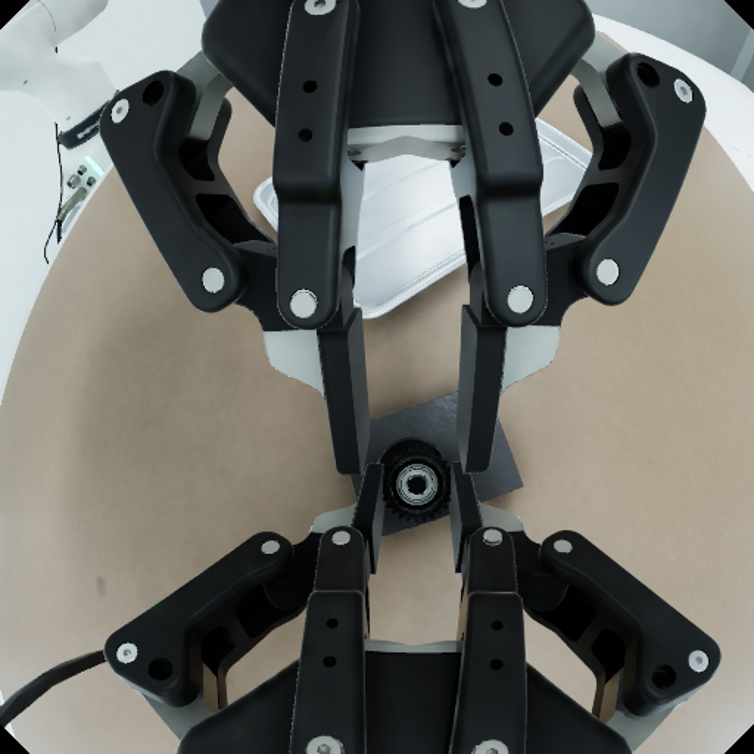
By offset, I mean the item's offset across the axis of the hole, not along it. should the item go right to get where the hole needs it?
no
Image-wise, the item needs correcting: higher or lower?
Higher
